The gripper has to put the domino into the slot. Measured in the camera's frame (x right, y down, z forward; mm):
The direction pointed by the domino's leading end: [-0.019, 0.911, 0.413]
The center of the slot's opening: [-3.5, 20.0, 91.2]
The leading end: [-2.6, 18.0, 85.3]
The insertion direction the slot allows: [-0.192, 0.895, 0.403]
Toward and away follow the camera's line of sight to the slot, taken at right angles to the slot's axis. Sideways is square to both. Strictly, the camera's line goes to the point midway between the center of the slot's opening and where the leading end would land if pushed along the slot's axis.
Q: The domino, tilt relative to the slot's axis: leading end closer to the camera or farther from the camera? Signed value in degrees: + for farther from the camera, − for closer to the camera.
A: +1

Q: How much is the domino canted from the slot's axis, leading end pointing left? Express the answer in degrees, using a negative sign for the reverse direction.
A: -10

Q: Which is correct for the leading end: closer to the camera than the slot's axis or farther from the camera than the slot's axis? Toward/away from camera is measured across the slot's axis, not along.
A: closer
